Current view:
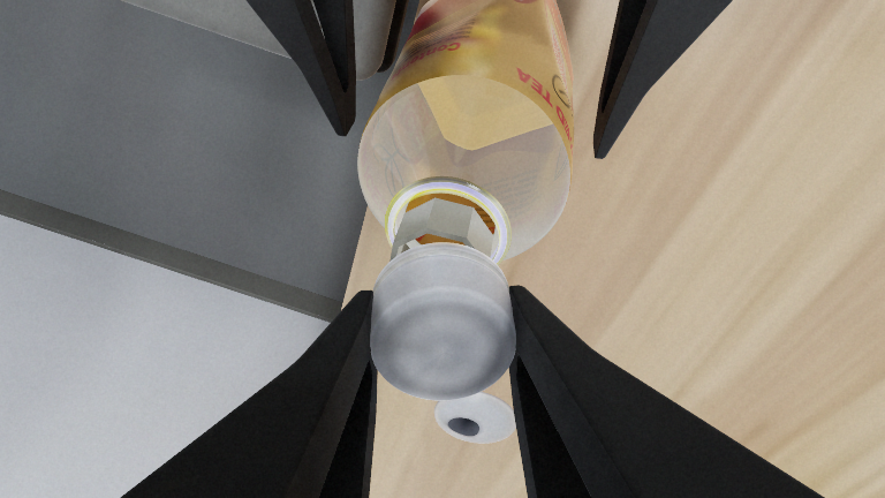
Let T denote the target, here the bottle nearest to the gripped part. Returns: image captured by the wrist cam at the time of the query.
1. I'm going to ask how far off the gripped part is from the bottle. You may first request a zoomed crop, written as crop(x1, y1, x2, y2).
crop(330, 190, 550, 410)
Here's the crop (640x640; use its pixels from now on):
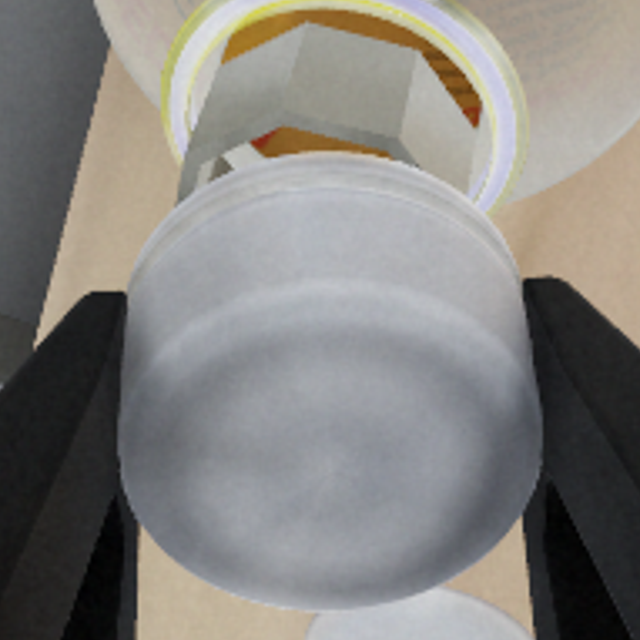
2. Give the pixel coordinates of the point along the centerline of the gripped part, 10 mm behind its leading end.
(329, 410)
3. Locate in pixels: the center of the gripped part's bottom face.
(324, 322)
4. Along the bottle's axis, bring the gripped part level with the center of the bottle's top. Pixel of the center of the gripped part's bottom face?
(343, 242)
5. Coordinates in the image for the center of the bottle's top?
(312, 233)
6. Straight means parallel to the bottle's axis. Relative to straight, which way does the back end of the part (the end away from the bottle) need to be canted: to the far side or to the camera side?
Far side
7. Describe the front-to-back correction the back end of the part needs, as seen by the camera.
Leaning away from the camera
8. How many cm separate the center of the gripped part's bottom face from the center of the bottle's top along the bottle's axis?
1.0 cm
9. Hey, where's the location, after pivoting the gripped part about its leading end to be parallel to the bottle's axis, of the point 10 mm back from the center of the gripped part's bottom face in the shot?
(301, 419)
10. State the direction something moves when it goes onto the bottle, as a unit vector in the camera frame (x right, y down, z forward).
[0.16, -0.60, 0.79]
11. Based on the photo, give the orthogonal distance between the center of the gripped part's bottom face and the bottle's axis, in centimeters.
0.3 cm
